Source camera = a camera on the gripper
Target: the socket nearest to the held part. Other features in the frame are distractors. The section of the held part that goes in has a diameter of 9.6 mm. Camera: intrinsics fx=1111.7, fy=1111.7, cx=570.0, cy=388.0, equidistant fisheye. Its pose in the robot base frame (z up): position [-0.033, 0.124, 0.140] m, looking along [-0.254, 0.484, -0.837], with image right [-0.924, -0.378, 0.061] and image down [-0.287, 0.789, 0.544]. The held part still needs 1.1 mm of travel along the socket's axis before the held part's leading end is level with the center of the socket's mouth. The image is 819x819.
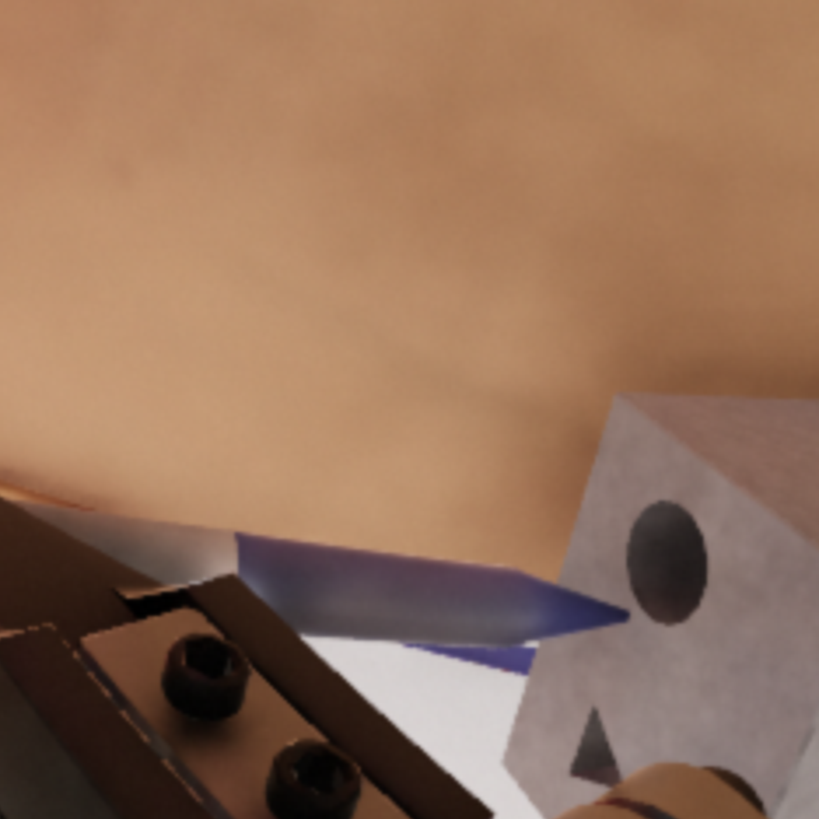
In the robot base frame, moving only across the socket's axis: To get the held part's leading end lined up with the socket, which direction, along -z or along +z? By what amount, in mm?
+z, 0.1 mm
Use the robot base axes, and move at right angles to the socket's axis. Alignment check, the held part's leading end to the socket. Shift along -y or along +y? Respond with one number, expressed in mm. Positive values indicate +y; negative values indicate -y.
-8.9
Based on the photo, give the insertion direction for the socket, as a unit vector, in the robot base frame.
[-0.91, 0.00, -0.42]
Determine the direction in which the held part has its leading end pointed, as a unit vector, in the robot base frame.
[-0.96, 0.04, -0.27]
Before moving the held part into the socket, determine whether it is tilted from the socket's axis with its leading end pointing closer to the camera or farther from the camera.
Closer
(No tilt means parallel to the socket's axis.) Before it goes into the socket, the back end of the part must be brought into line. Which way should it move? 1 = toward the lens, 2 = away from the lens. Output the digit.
1
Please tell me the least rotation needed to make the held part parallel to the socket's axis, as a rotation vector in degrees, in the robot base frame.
[-1, -9, 2]
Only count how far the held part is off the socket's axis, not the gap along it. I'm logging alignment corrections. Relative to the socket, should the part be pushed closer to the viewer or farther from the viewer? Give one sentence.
It should be pushed closer to the viewer.
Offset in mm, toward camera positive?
-6.8 mm
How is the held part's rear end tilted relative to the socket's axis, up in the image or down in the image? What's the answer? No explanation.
Up
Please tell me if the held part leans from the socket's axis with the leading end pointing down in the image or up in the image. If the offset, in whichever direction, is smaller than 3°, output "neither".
Down
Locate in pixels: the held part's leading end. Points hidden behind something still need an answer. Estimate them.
(626, 616)
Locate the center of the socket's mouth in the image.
(665, 563)
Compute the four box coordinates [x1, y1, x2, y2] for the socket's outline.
[626, 501, 707, 624]
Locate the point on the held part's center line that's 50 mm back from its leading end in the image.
(201, 577)
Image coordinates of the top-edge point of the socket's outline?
(659, 500)
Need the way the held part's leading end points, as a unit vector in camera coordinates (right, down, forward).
[0.86, 0.16, 0.49]
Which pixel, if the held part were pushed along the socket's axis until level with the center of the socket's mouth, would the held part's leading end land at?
(633, 615)
